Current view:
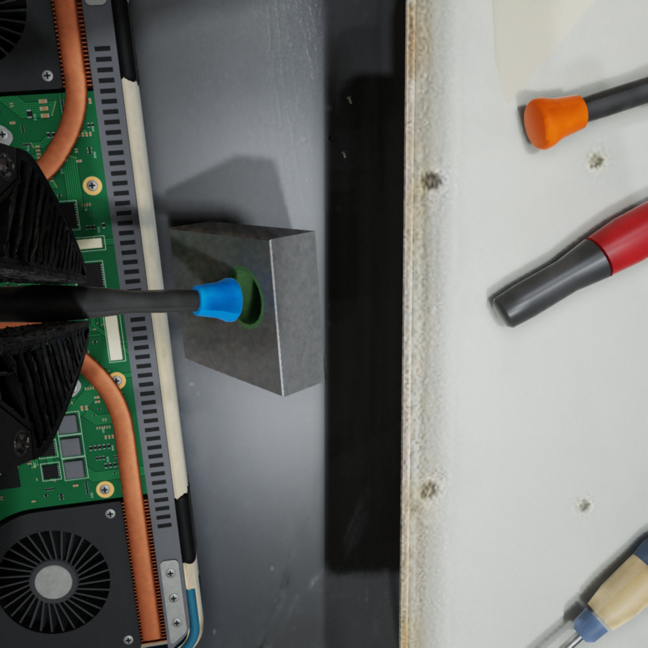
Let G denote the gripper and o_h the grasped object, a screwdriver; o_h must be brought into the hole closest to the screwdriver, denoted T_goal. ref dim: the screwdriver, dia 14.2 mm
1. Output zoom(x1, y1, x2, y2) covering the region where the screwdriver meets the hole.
zoom(80, 200, 340, 460)
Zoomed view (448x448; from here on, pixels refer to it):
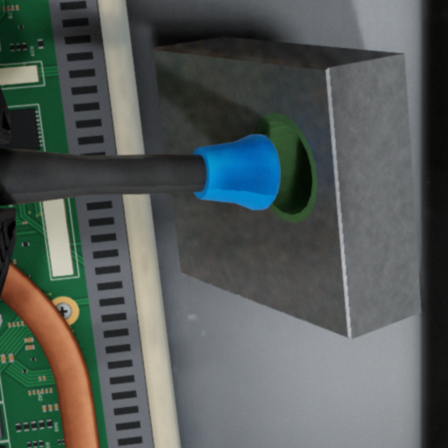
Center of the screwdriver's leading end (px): (266, 171)
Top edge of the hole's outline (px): (271, 121)
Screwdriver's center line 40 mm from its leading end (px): (53, 176)
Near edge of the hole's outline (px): (309, 161)
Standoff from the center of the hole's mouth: 4.9 mm
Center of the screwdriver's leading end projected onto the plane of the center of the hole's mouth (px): (287, 166)
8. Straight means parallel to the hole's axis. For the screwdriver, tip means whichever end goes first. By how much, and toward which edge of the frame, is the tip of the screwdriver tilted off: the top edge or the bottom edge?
12° toward the bottom edge
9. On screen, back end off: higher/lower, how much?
Higher, 12°
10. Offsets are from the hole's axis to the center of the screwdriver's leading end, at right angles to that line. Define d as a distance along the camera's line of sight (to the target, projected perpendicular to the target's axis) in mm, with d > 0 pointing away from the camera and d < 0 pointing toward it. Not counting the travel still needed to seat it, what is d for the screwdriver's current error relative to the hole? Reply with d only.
-1.6
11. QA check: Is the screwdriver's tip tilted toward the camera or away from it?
The tip is tilted 8° toward the camera.
